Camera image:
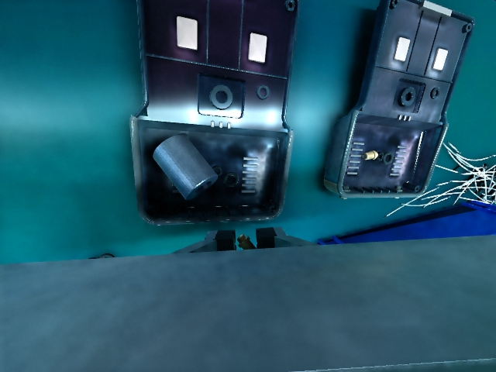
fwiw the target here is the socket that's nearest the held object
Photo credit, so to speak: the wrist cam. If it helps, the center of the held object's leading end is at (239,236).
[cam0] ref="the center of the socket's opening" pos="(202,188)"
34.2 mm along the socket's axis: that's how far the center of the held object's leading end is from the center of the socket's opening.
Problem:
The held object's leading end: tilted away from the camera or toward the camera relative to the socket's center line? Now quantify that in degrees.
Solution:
Toward, 2°
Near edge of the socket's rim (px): (201,186)
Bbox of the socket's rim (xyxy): [193, 181, 211, 194]
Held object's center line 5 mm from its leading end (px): (245,243)
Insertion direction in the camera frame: [-0.63, -0.77, 0.07]
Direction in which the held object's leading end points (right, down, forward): [-0.64, -0.77, 0.03]
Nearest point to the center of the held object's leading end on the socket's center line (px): (240,236)
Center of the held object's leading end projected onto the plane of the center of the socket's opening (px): (202,189)
